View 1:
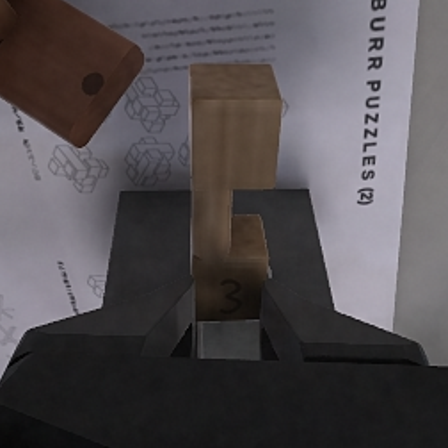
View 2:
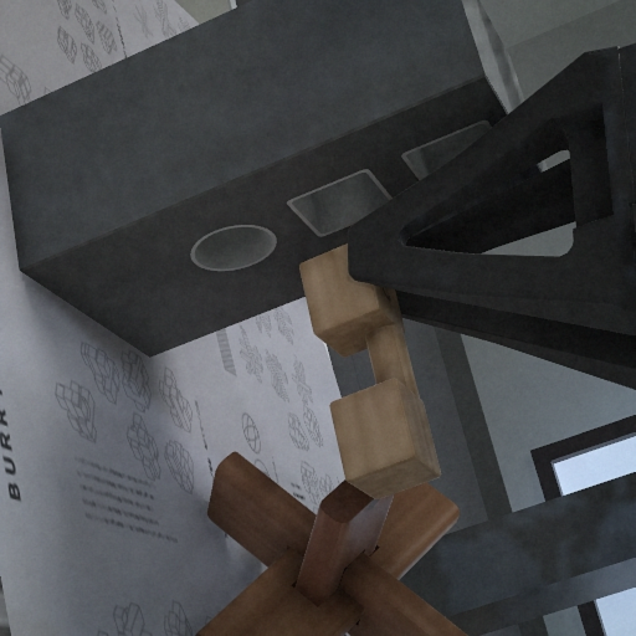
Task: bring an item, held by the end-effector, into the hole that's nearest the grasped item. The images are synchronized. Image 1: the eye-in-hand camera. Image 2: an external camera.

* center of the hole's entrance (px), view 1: (239, 348)
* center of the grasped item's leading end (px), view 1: (226, 298)
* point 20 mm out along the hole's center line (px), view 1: (240, 295)
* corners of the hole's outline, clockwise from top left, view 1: (201, 322), (274, 321), (280, 376), (201, 378)
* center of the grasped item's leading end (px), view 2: (343, 263)
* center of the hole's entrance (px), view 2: (342, 204)
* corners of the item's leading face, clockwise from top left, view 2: (296, 262), (361, 235), (389, 263), (327, 289)
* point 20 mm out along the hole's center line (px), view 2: (359, 268)
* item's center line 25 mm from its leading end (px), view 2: (363, 346)
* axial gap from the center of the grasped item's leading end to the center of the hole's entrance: 14.7 mm
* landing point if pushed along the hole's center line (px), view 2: (332, 216)
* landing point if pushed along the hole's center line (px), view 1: (225, 336)
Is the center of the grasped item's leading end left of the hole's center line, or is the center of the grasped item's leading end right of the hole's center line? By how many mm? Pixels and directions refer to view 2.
left, 3.6 mm
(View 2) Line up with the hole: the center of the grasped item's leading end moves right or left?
right
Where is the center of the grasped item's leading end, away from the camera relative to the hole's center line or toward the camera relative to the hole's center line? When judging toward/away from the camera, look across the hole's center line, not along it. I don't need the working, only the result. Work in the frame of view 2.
away
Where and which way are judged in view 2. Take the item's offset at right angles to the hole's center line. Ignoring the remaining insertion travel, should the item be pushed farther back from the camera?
No.
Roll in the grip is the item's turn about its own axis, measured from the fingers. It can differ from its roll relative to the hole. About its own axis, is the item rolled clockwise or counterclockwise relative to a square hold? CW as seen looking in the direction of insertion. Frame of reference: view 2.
counterclockwise
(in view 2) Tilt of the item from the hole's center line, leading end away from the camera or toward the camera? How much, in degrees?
away, 1°
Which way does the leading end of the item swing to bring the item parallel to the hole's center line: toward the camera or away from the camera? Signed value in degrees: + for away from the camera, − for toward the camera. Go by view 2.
-1
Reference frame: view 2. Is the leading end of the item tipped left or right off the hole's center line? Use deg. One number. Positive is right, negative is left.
+1
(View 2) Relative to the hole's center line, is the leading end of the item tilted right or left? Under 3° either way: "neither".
neither
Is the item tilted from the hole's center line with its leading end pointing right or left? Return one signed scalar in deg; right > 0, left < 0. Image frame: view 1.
-1
